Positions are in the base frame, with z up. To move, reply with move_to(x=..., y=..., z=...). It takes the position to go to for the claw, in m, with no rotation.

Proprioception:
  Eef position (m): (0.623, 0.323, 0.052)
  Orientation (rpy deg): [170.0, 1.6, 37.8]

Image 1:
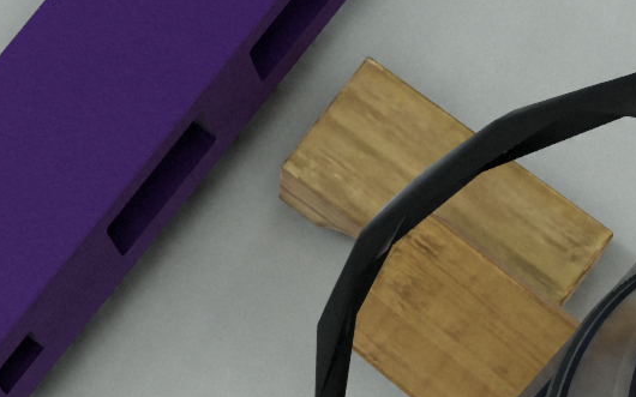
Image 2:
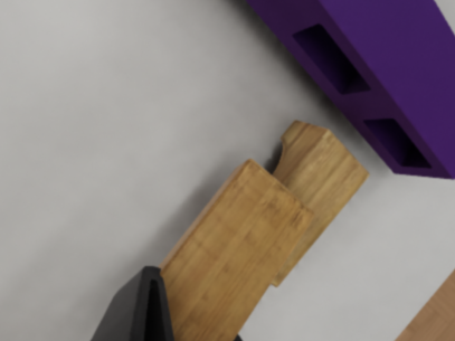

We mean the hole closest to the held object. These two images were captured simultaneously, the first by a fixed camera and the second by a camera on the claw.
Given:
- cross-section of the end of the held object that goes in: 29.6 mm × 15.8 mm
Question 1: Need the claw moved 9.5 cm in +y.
move_to(x=0.623, y=0.418, z=0.052)
